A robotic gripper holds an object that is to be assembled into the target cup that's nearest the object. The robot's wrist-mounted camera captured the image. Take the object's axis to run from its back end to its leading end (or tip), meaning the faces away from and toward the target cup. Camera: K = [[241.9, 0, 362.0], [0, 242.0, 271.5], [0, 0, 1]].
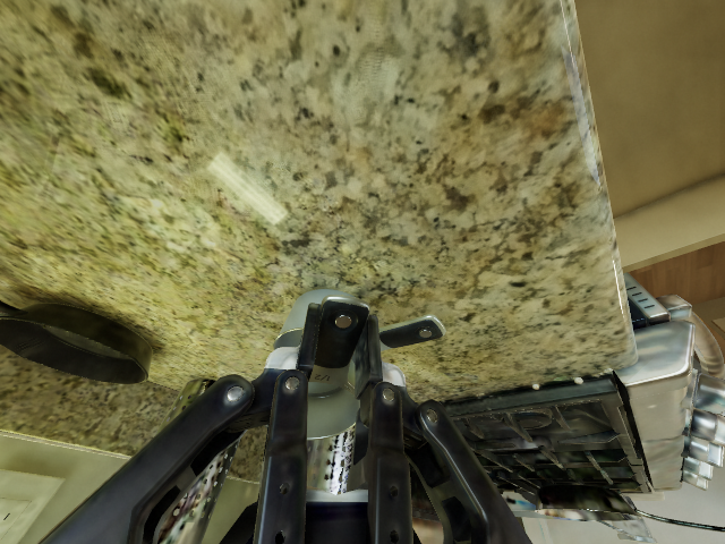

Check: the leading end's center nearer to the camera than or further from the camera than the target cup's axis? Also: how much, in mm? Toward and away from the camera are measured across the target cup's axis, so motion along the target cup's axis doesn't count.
1.9 mm nearer

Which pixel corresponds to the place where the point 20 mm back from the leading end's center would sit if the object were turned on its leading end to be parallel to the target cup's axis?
(309, 397)

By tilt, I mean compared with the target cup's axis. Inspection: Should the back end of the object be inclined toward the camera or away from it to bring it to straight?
The back end should be inclined 14.5° away from the camera.

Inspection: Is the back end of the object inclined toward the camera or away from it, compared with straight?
The back end is inclined 14.5° toward the camera.

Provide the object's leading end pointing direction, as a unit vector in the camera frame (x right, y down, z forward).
[-0.08, -0.51, 0.86]

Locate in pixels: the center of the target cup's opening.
(323, 356)

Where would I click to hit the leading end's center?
(315, 371)

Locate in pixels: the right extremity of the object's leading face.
(354, 374)

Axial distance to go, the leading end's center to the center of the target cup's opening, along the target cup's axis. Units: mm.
15.2 mm

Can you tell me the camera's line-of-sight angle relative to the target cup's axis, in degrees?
63.8

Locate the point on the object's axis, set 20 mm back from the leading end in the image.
(313, 394)

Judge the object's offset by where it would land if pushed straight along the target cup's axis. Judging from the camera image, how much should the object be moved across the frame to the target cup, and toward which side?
3.6 mm toward the right

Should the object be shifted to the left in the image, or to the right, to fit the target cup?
It should be shifted to the right.

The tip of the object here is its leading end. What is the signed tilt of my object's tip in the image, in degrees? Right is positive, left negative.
-6.0°

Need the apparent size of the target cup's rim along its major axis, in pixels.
97

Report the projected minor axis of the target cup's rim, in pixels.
46

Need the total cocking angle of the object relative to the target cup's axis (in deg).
15.6
